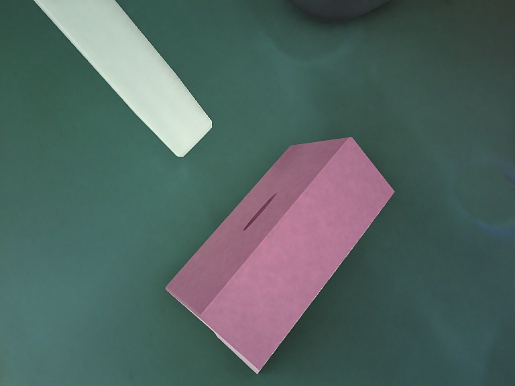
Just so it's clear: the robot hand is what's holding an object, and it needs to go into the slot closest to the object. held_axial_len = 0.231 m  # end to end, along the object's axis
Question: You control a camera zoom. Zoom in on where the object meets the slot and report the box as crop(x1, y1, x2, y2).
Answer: crop(30, 0, 340, 310)
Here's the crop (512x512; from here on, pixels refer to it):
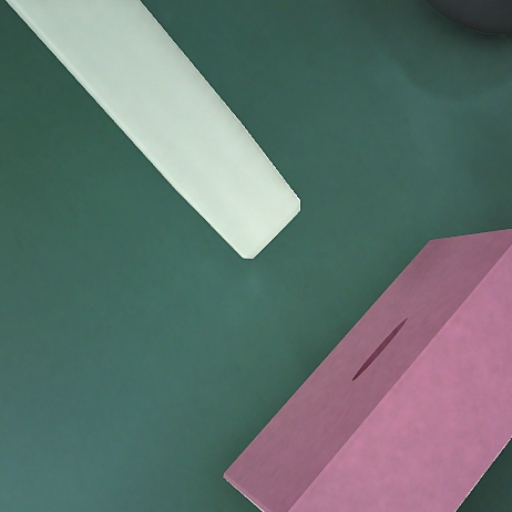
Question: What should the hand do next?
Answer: Swing the object's rear end 2° left and 8° farther from the camera, pivoting on its leading end. Shift the object 0.1 cm left and 0.1 cm farther from the camera. Then guide it straight in.
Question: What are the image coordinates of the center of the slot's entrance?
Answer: (380, 349)
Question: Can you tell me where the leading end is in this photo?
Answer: (276, 234)
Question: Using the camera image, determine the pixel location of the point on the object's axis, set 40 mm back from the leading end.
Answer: (130, 66)
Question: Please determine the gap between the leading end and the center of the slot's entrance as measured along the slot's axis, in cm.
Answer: 3.3 cm
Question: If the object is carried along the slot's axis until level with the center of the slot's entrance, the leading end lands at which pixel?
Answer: (384, 348)
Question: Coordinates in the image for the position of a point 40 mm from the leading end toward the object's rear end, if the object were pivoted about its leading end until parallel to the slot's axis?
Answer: (124, 72)
